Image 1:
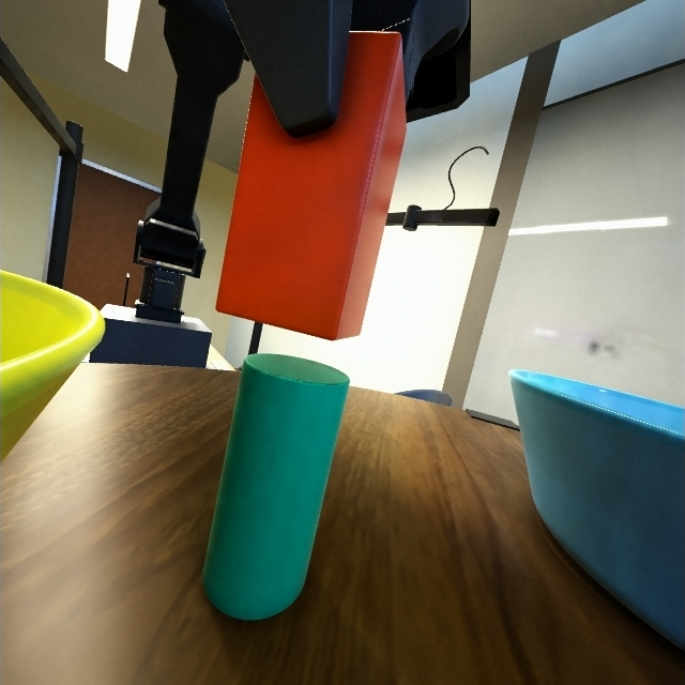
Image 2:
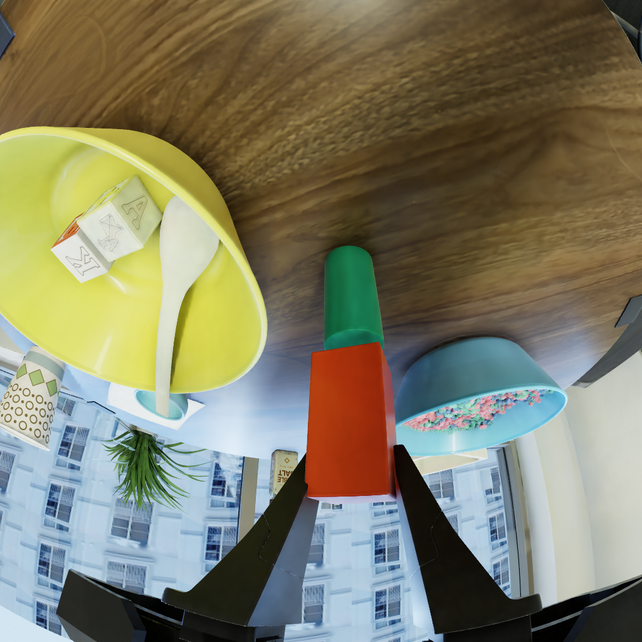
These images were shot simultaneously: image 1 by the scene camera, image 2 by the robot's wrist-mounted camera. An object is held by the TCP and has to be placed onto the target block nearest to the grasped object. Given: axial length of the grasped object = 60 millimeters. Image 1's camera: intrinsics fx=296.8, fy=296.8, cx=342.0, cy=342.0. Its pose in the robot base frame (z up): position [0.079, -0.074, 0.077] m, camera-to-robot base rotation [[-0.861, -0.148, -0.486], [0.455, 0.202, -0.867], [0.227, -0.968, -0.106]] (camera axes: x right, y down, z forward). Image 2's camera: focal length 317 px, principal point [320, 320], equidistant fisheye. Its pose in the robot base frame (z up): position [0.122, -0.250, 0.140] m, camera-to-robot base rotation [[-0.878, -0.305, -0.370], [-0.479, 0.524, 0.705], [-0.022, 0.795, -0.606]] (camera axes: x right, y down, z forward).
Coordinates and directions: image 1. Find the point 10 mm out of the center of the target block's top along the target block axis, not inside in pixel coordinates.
[307, 329]
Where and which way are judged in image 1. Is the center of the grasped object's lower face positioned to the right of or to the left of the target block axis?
left
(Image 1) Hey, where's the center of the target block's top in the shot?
[299, 366]
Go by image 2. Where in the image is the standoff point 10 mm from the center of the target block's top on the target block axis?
[354, 365]
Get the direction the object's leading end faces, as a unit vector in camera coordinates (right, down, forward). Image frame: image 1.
[-0.22, 0.97, 0.11]
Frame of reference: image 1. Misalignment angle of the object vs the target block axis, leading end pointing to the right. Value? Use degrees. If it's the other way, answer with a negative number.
0
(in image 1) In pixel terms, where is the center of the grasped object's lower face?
[296, 325]
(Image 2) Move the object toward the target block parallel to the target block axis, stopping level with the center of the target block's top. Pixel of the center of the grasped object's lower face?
[352, 343]
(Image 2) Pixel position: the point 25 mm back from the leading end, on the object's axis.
[355, 416]
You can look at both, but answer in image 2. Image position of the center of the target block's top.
[354, 347]
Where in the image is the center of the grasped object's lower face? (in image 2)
[353, 363]
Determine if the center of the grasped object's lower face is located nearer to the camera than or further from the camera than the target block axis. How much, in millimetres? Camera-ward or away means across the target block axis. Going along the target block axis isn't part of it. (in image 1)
1.4 mm further
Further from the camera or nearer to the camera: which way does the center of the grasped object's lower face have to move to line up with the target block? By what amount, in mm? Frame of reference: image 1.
1.4 mm nearer
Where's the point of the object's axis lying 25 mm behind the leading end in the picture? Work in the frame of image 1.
[317, 230]
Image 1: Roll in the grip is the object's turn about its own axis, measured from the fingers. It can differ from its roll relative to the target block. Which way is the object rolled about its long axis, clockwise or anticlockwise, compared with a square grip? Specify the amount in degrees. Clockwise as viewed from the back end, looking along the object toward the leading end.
10 degrees anticlockwise
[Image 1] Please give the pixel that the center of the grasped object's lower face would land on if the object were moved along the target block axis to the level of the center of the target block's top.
[288, 363]
